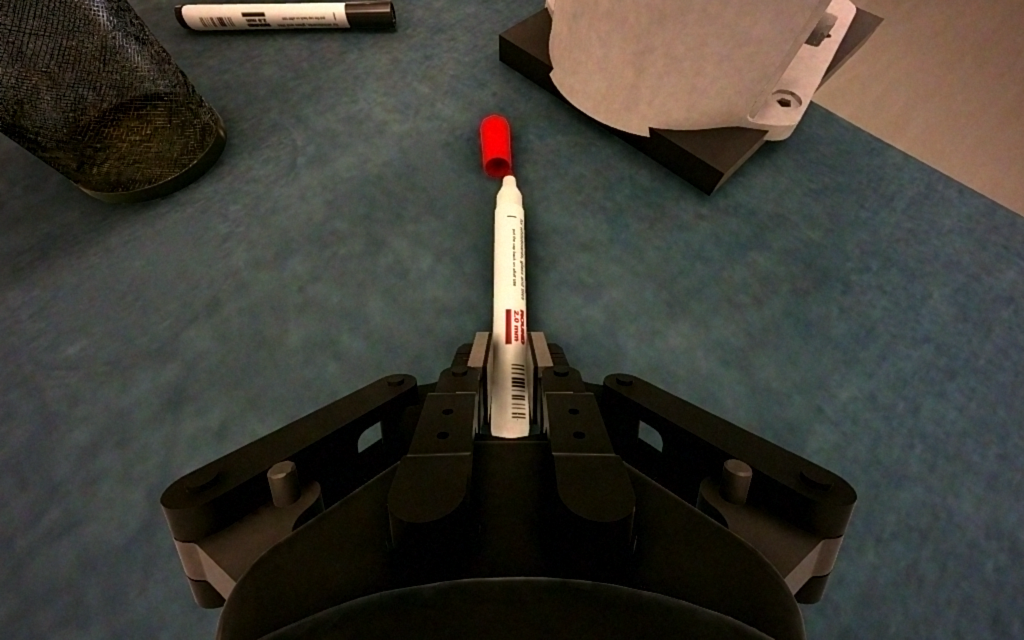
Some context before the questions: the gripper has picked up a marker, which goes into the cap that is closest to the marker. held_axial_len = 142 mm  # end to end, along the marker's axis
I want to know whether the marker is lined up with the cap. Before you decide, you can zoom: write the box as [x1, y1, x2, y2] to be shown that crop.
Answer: [430, 110, 550, 230]
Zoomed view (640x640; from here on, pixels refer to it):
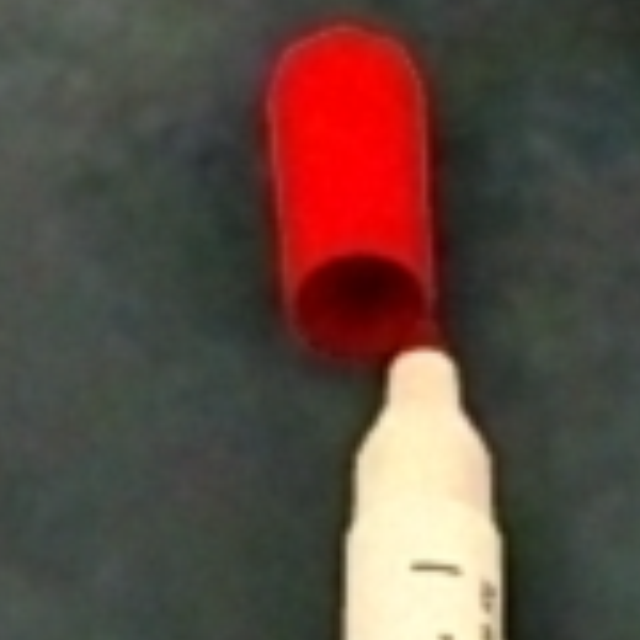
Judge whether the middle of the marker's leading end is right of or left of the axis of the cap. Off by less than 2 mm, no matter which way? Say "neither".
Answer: Right
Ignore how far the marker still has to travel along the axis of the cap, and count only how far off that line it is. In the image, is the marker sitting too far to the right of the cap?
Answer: Yes
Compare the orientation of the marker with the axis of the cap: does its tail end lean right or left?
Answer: Left
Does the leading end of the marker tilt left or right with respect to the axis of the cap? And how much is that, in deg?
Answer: 4° right
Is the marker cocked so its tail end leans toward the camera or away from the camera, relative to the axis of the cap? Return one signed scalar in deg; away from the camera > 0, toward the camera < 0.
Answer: +3
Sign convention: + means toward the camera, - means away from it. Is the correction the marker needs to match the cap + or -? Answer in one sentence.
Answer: The correction is -.
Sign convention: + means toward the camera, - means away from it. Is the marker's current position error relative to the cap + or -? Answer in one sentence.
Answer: The error is +.
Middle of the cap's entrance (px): (360, 306)
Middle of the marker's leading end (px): (422, 325)
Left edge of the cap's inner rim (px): (297, 312)
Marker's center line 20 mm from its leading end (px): (423, 491)
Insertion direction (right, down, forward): [-0.07, -0.91, 0.41]
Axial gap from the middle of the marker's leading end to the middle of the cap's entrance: 11.2 mm
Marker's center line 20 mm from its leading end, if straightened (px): (436, 482)
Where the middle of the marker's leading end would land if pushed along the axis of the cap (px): (415, 243)
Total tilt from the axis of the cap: 5°
